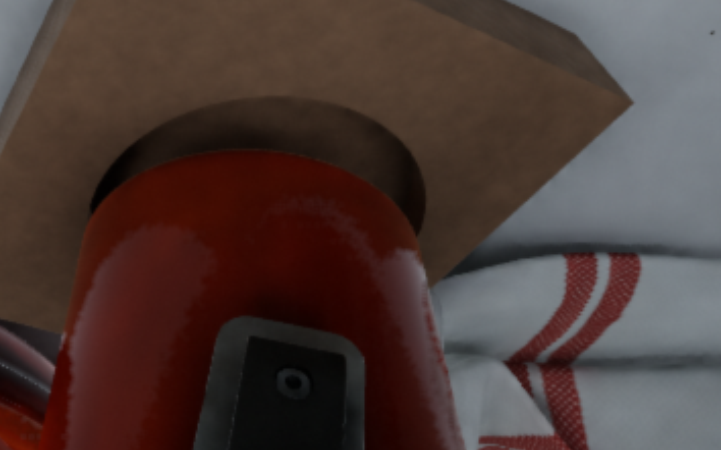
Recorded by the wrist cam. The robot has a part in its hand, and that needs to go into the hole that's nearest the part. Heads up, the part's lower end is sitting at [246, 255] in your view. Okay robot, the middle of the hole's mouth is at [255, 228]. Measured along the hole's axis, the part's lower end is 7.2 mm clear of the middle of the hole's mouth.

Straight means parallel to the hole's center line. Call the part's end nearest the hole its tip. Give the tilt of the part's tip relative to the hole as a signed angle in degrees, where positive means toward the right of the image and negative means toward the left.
+7.2°

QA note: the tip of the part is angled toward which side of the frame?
Right

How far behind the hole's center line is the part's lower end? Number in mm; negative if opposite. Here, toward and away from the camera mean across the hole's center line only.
1.1

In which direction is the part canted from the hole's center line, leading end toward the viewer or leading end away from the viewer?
toward

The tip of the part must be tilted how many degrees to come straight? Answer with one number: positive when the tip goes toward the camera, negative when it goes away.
-2.6°

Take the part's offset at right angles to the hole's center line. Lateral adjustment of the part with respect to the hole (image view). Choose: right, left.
Right
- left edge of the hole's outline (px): [92, 253]
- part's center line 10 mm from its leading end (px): [246, 290]
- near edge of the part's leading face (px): [225, 144]
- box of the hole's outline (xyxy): [88, 97, 424, 329]
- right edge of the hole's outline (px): [425, 203]
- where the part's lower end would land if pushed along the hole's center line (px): [242, 233]
